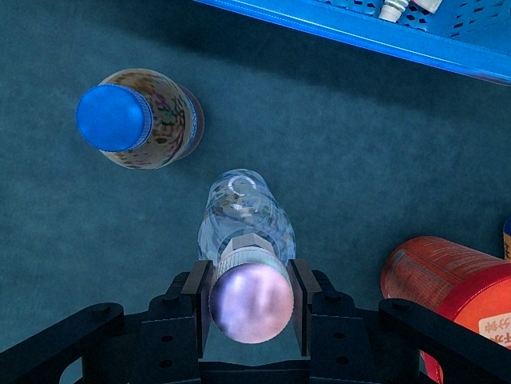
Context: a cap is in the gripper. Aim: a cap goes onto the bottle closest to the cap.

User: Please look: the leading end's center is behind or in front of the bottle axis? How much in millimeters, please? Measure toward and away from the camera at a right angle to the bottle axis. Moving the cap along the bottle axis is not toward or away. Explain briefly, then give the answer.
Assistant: Leading end at (250, 284), bottle at (250, 272)
Gap along the axis ≈ 9.9 mm
Pushed straight on, it lands at (249, 274)
Its miss has a component of 1.7 px away from the viewer
Scale that way ≈ 2.11 px/mm
Offset = 1.7 / 2.11 = 0.8 mm
So: behind, 0.8 mm

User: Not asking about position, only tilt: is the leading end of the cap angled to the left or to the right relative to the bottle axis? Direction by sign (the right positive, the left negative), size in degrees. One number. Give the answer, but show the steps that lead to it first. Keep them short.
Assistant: Leading end at (250, 284)
20 mm back along its center line: (251, 303)
If it were straight, that would be at (254, 308)
The difference has a component of 2.3 px to the left
At about 2.75 px/mm, that's 2.3 / 2.75 = 0.8 mm
Its back end leans asin(0.8 / 20) = 2° that way, so its leading end points to the right
So: 2

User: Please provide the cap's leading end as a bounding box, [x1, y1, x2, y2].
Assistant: [212, 246, 289, 321]

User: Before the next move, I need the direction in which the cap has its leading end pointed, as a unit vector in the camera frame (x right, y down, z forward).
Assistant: [-0.02, -0.10, 0.99]

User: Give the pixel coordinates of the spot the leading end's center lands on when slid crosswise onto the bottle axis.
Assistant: (251, 282)
